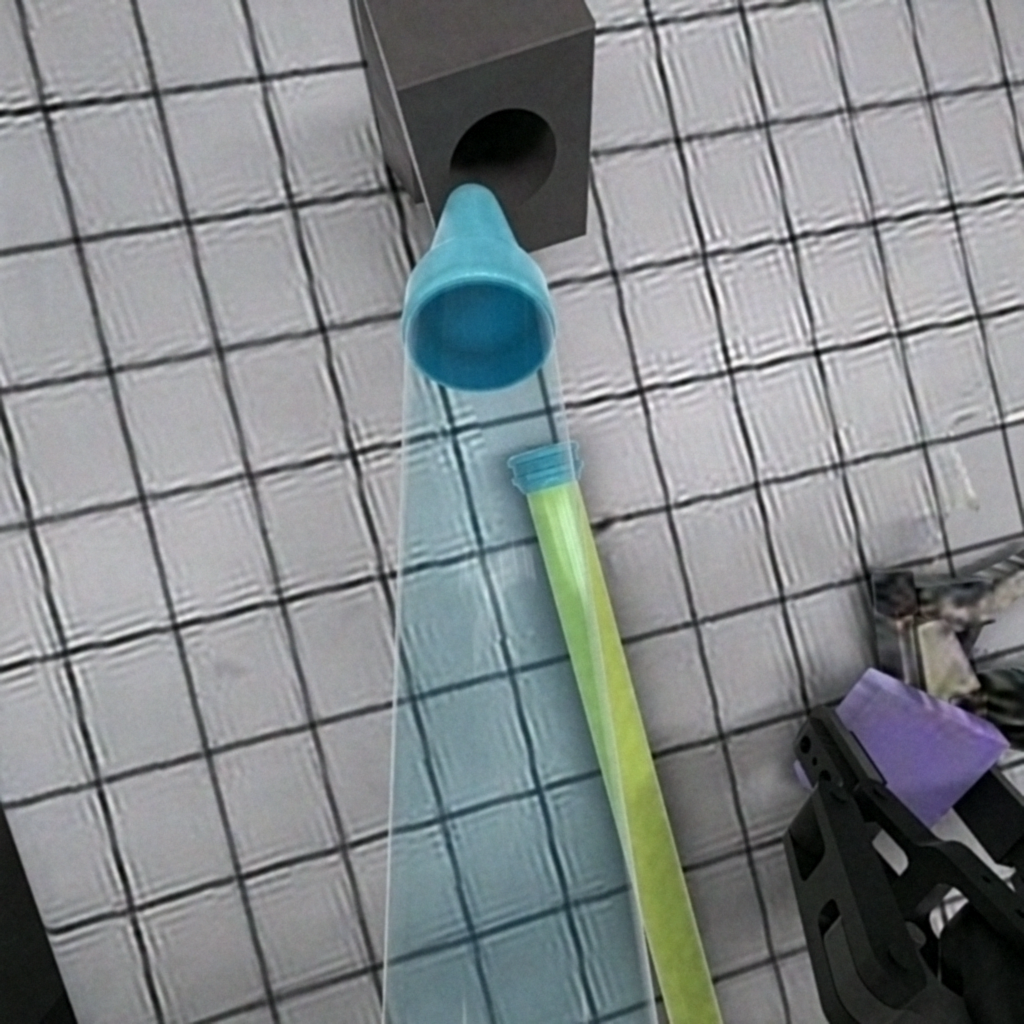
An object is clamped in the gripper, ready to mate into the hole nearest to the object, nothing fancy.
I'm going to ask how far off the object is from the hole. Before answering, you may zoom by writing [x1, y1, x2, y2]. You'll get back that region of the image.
[290, 10, 820, 540]
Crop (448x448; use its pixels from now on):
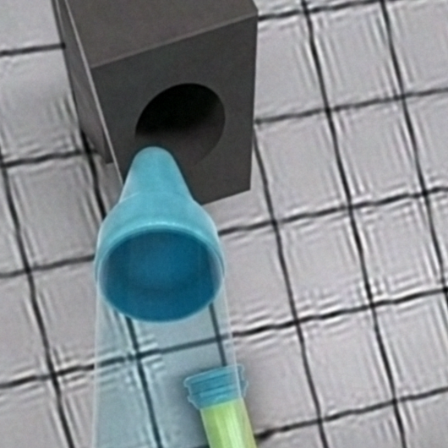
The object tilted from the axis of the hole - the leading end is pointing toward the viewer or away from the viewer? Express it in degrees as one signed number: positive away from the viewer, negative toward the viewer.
14
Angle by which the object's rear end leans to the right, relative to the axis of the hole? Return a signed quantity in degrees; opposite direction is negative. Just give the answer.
-9
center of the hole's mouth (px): [180, 131]
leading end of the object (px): [153, 166]
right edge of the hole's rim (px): [224, 109]
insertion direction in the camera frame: [-0.29, -0.91, 0.30]
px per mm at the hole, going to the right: 3.5
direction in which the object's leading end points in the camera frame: [-0.07, -0.87, 0.49]
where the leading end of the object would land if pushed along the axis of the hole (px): [146, 145]
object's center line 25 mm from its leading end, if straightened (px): [178, 235]
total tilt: 17°
